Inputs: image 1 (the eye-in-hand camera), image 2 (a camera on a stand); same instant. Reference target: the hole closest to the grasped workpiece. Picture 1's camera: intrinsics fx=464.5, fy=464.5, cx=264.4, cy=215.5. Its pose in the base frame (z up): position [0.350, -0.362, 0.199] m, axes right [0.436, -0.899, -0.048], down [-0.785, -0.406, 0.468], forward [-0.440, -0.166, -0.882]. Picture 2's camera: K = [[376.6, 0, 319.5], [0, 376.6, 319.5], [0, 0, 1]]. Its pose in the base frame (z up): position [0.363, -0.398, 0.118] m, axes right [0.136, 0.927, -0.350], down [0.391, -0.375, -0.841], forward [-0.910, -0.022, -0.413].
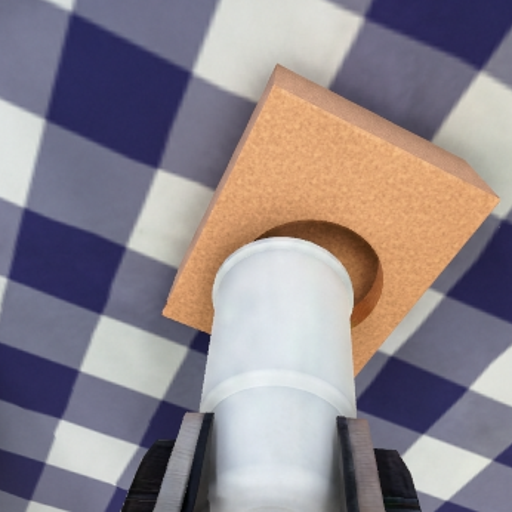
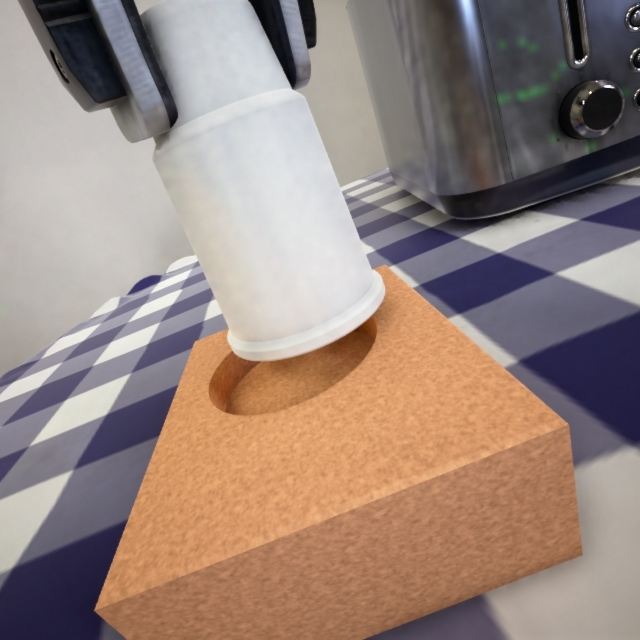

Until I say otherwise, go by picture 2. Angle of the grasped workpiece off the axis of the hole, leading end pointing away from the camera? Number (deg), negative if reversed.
-1

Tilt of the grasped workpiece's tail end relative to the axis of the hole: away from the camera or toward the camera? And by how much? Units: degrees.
1° away

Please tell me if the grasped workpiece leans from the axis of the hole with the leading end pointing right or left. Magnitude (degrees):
0°

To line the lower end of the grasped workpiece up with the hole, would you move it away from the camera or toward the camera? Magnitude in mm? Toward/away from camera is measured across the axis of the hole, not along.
2.6 mm toward
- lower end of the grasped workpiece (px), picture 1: (282, 295)
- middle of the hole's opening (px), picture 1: (308, 284)
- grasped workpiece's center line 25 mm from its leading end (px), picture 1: (280, 351)
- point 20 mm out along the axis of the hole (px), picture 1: (311, 323)
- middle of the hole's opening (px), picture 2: (290, 351)
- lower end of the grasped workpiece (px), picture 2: (307, 314)
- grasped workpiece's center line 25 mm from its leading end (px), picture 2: (271, 229)
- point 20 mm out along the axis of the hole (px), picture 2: (261, 289)
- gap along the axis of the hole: 7.3 mm
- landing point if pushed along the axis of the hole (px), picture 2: (316, 335)
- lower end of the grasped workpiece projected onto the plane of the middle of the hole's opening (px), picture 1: (282, 282)
